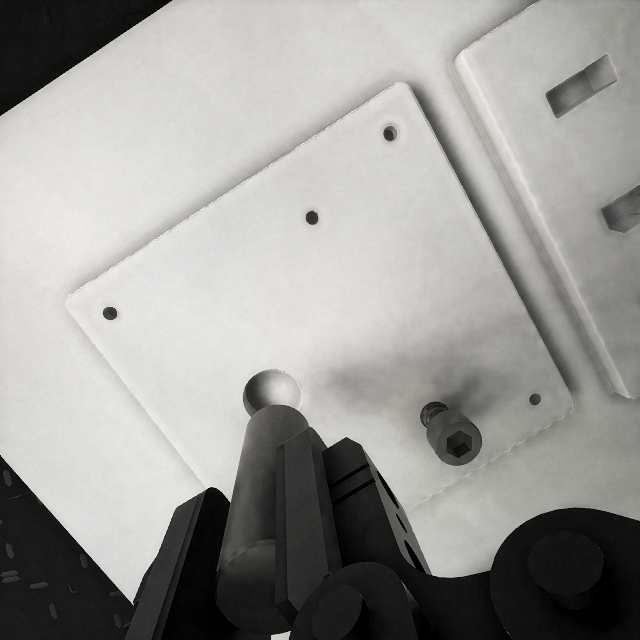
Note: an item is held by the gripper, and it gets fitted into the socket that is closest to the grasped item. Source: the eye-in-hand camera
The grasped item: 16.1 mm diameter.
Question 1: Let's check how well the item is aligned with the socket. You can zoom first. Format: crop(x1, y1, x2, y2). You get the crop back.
crop(90, 310, 420, 640)
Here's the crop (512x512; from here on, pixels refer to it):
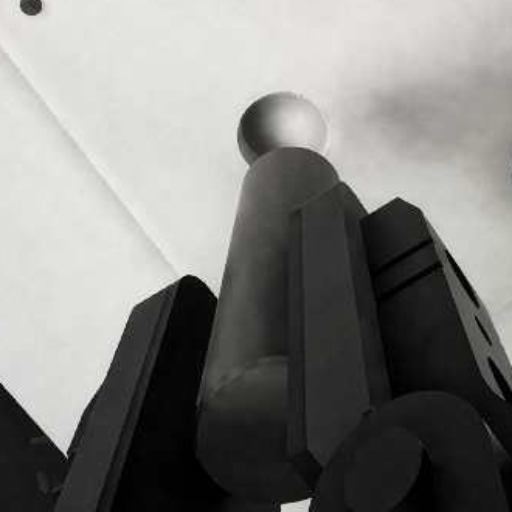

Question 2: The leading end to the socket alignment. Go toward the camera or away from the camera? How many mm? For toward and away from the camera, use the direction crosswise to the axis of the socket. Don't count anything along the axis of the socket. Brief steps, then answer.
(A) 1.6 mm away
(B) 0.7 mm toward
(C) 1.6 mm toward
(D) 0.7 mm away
Leading end at (291, 192), socket at (283, 136)
Gap along the axis ≈ 20.5 mm
Pushed straight in, it lands at (293, 144)
Its miss has a component of 8.0 px away from the camera
Scale that way ≈ 5.0 px/mm
Offset = 8.0 / 5.0 = 1.6 mm
Answer: C

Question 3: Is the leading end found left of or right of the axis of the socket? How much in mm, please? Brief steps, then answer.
Leading end at (291, 192), socket at (283, 136)
Gap along the axis ≈ 20.5 mm
Pushed straight in, it lands at (293, 144)
Its miss has a component of 9.8 px right
Scale that way ≈ 5.3 px/mm
Offset = 9.8 / 5.3 = 1.8 mm
Answer: Right, 1.8 mm

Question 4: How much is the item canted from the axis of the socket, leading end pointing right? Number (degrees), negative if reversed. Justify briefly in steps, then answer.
Leading end at (291, 192)
30 mm back along its center line: (286, 307)
If it were straight, that would be at (288, 304)
The difference has a component of 2.4 px left
At about 8.44 px/mm, that's 2.4 / 8.44 = 0.3 mm
Its tail end leans asin(0.3 / 30) = 1° that way, so its leading end points right
Answer: 1

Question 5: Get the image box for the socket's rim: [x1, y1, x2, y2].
[238, 92, 328, 178]

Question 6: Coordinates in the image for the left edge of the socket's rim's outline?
(237, 134)

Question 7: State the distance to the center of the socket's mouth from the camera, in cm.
13.4 cm

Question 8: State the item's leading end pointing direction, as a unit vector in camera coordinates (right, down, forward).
[-0.07, -0.21, 0.98]

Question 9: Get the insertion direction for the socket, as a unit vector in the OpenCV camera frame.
[-0.08, -0.19, 0.98]
